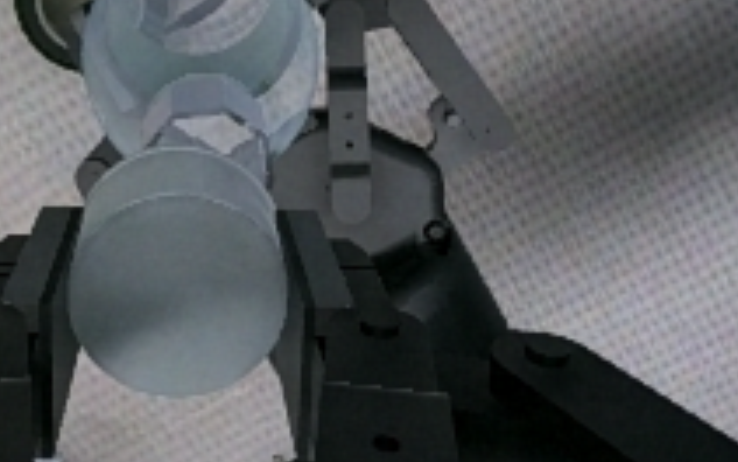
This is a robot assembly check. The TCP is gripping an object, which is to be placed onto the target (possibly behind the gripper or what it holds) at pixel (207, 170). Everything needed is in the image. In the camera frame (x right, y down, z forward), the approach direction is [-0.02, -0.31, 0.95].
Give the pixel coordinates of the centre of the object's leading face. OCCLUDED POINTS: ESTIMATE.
[178, 242]

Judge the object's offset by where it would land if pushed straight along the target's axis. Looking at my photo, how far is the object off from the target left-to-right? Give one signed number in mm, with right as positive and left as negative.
-5.4 mm

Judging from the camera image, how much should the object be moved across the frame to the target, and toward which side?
5.4 mm toward the right

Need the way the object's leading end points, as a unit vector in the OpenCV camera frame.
[-0.02, -0.19, 0.98]

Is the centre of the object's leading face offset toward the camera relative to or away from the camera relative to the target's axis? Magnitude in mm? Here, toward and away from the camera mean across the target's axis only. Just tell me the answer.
Toward, 0.4 mm

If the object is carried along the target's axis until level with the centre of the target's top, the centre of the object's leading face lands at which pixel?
[179, 169]

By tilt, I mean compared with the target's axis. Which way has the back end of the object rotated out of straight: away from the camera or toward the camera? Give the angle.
Toward the camera, 7°

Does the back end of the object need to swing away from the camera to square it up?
Yes

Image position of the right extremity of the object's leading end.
[281, 239]

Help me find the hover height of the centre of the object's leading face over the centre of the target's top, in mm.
28.2 mm

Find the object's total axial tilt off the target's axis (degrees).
7 degrees
